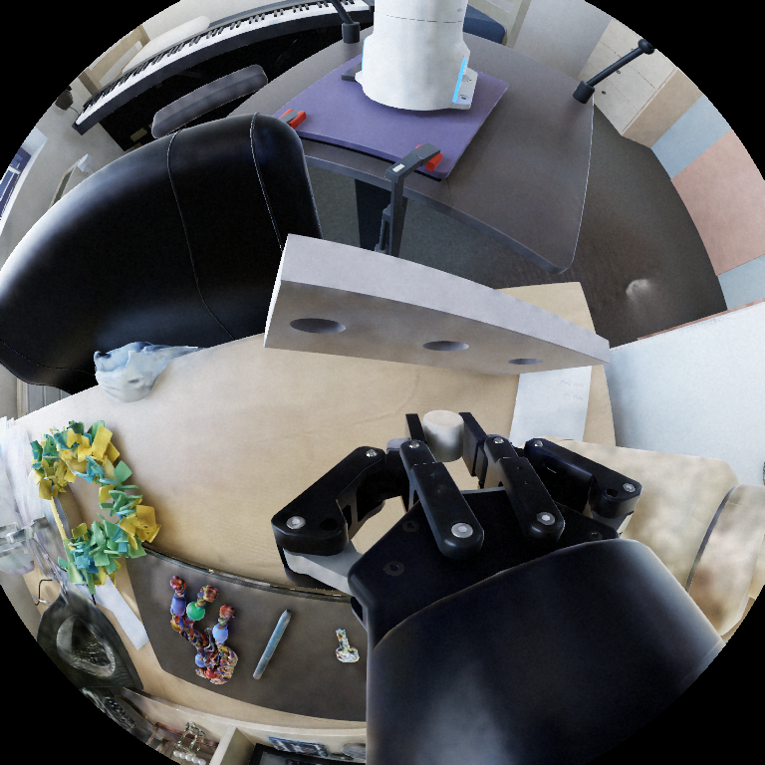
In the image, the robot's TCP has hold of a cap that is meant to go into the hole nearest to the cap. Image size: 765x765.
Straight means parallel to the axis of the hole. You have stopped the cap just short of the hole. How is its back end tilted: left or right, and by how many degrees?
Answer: Left, 3°
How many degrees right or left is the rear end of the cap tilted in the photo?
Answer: 3° left.
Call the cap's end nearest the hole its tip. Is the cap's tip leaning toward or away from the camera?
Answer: It's leaning toward the camera.
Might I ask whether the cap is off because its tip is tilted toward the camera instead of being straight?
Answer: Yes
